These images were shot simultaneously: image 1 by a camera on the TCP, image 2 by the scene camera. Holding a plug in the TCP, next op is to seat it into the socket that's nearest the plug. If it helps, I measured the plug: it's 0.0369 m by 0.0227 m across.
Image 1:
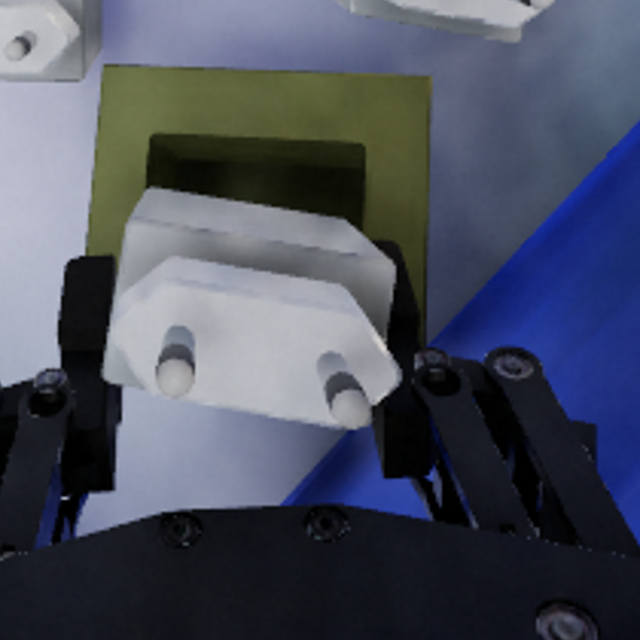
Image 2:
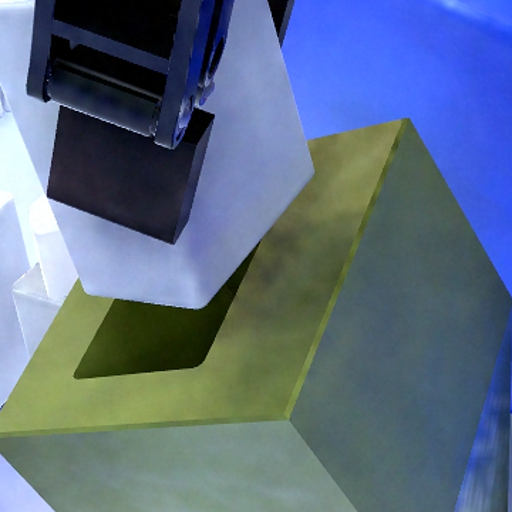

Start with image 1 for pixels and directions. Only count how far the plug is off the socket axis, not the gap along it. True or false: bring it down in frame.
False
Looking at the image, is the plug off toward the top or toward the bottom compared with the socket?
It's off toward the bottom of the image.
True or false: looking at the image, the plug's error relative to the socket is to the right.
False
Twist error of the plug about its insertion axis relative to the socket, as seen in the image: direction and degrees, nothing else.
clockwise 6°
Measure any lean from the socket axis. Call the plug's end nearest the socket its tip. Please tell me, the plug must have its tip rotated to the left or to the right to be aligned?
To the right.
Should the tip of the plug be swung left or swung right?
It should be swung right.
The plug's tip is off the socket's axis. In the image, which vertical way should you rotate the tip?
Down
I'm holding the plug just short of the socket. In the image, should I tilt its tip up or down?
Down
